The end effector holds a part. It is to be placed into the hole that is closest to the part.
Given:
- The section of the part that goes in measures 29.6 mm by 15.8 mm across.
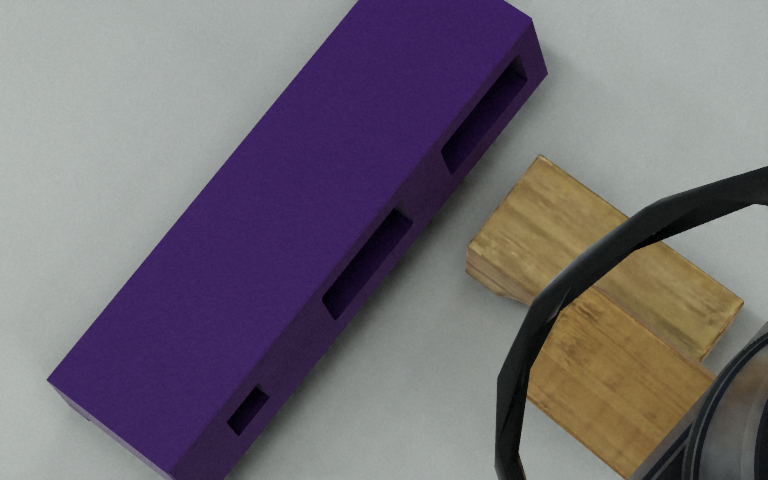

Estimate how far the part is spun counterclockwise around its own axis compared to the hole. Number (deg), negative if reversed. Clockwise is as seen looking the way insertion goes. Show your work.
Across its leading end, its midline runs from (519, 387) to (595, 283)
Matched to the hole, that would run from (513, 382) to (599, 289)
So it's rolled about 16° counterclockwise
=> 16
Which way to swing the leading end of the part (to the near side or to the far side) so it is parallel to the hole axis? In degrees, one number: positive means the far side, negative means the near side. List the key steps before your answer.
If it were straight, the part would be seen about 74° from end-on
It's seen about 67° from end-on
Its tail end leans 74 - 67 = 7° to the near side, so its leading end points to the far side
=> -7
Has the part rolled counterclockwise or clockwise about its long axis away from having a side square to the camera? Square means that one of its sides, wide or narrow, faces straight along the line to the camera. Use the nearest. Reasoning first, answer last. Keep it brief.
Across its leading end, its midline runs from (519, 387) to (595, 283)
Square to the camera, that would run from (516, 385) to (597, 285)
So it's rolled about 6° counterclockwise
=> counterclockwise
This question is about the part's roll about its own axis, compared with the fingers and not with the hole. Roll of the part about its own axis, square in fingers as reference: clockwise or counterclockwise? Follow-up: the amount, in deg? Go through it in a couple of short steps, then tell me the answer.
Across its leading end, its midline runs from (519, 387) to (595, 283)
Square in the fingers, that would run from (513, 383) to (599, 288)
So it's rolled about 16° counterclockwise
=> 16° counterclockwise
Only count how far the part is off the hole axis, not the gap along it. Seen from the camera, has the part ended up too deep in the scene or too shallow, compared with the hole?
Too deep
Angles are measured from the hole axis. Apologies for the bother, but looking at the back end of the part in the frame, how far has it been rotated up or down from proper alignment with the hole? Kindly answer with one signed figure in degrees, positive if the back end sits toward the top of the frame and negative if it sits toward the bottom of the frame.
-4°
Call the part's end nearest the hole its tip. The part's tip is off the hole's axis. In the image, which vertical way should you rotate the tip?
Down
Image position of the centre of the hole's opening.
(368, 260)
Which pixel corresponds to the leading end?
(556, 335)
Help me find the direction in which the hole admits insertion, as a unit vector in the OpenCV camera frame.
[-0.77, -0.54, 0.35]
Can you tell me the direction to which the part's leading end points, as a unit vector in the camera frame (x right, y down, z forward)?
[-0.69, -0.56, 0.46]
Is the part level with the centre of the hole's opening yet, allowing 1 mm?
no
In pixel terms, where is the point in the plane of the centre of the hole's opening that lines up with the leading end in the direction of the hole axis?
(399, 226)
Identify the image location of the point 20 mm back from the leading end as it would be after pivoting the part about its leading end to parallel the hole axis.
(626, 384)
